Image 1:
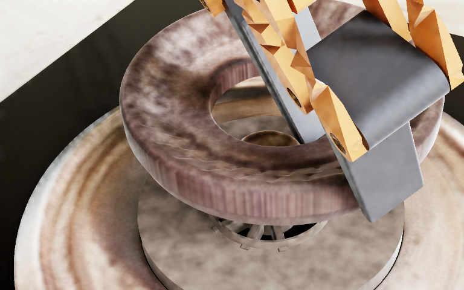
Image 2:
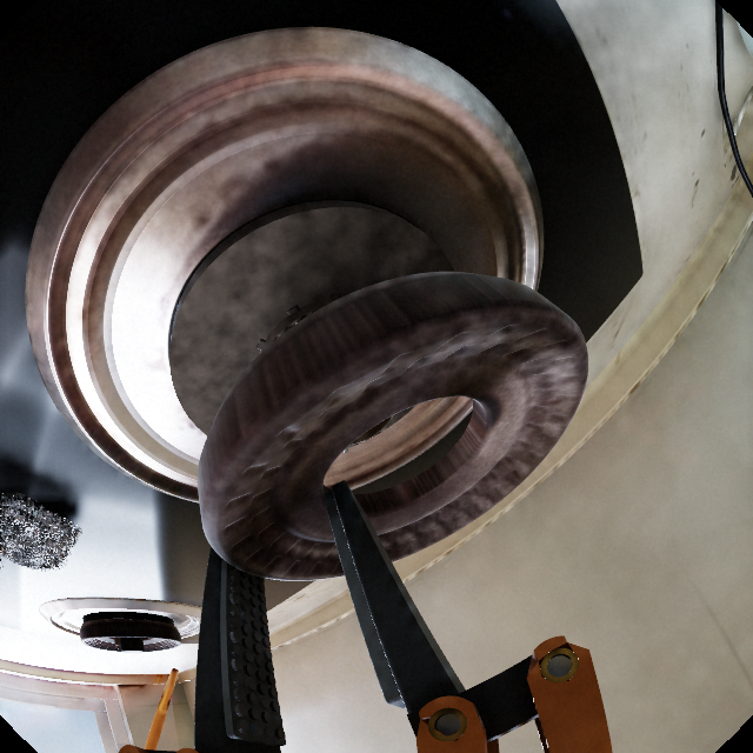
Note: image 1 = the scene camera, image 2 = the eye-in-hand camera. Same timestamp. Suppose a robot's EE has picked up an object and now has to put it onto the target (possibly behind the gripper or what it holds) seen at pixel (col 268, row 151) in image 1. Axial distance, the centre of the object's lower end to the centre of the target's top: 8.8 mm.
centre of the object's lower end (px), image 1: (279, 114)
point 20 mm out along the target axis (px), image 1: (267, 111)
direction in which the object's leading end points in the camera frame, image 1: [0.06, 0.74, 0.67]
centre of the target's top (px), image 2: (358, 419)
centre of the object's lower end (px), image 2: (399, 444)
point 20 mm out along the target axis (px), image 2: (385, 471)
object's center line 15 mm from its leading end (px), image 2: (421, 482)
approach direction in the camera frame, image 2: [-0.40, -0.64, 0.66]
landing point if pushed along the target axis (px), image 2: (387, 424)
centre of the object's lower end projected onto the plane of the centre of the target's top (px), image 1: (279, 131)
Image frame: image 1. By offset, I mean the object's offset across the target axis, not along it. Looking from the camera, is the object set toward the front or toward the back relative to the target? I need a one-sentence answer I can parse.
It is set toward the back.
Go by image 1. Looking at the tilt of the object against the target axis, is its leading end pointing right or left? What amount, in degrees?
0°
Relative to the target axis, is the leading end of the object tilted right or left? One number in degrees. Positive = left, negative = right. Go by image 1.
0
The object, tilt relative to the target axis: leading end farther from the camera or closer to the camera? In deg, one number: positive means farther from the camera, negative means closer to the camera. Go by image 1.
1
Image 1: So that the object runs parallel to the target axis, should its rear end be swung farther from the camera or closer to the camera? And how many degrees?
farther, 1°
